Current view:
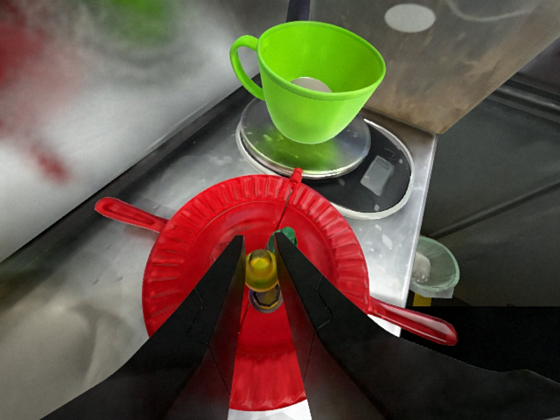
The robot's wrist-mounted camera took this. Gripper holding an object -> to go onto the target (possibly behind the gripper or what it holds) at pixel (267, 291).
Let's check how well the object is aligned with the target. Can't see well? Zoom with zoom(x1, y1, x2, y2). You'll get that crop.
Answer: zoom(200, 240, 310, 350)
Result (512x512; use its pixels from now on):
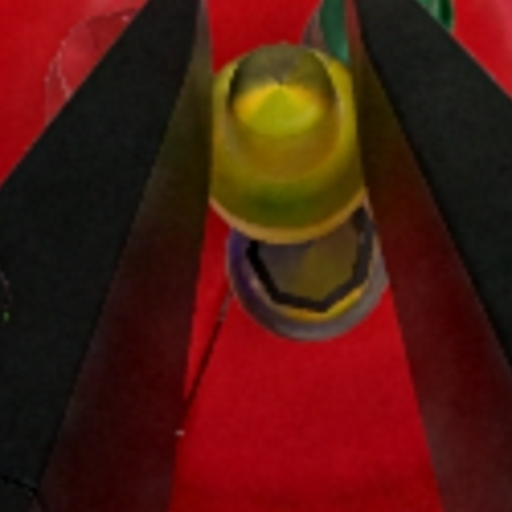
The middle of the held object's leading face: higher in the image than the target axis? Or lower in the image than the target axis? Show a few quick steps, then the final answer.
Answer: Bottom at (287, 155), target at (312, 240)
Gap along the axis ≈ 7.7 mm
Pushed straight on, it lands at (288, 164)
Its miss has a component of 76.3 px up in the image
Scale that way ≈ 8.23 px/mm
Offset = 76.3 / 8.23 = 9.3 mm
So: Higher
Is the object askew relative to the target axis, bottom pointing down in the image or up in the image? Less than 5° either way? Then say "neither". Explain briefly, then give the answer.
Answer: Bottom at (287, 155)
30 mm back along its center line: (281, 91)
If it were straight, that would be at (286, 103)
The difference has a component of 12.1 px up in the image
At about 10.86 px/mm, that's 12.1 / 10.86 = 1.1 mm
Its top leans asin(1.1 / 30) = 2° that way, so its bottom points down in the image
So: neither
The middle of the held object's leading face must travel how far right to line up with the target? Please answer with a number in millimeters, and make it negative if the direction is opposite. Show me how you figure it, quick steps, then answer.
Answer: Bottom at (287, 155), target at (312, 240)
Gap along the axis ≈ 7.7 mm
Pushed straight on, it lands at (288, 164)
Its miss has a component of 27.0 px left
Scale that way ≈ 7.74 px/mm
Offset = 27.0 / 7.74 = 3.5 mm
So: 3.5
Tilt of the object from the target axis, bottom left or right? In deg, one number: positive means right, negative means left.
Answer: 1
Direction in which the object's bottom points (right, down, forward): [-0.07, 0.50, 0.86]
